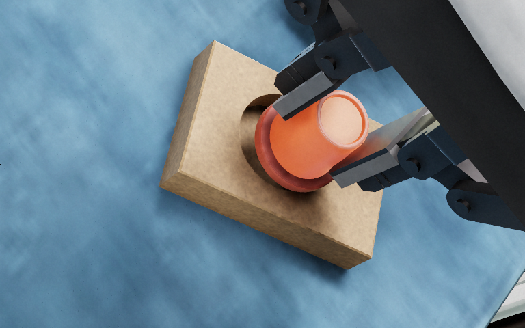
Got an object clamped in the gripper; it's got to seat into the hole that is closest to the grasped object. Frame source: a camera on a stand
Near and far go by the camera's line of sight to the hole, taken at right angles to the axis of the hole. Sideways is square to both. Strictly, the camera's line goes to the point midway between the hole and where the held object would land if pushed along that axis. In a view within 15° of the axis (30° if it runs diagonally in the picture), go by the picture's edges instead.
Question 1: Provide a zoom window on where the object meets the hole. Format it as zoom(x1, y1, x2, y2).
zoom(220, 40, 400, 220)
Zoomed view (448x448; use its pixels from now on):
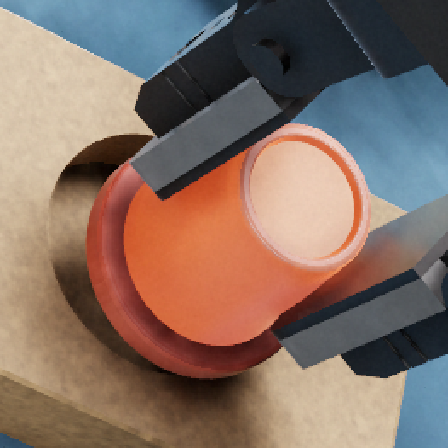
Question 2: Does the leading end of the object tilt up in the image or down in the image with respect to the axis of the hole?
Up
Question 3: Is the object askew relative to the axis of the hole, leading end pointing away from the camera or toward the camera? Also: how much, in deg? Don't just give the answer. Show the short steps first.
Leading end at (191,263)
30 mm back along its center line: (303,198)
If it were straight, that would be at (311,182)
The difference has a component of 14.1 px toward the camera
At about 5.83 px/mm, that's 14.1 / 5.83 = 2.4 mm
Its back end leans asin(2.4 / 30) = 5° that way, so its leading end points away from the camera
Answer: Away, 5 degrees
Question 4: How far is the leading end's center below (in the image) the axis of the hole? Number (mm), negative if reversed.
3.6
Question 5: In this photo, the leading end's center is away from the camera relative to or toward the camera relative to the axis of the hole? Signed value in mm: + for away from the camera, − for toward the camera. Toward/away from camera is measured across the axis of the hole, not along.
0.7
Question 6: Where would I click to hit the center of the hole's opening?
(159,252)
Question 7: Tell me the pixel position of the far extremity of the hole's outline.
(241,197)
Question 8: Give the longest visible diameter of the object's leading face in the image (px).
241 px
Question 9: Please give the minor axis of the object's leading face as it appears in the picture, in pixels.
199 px
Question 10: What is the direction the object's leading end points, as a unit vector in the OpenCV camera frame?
[-0.46, 0.26, 0.85]
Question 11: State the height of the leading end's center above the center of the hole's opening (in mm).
3.6 mm
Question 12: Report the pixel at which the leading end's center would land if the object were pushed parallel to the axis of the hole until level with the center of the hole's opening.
(177,272)
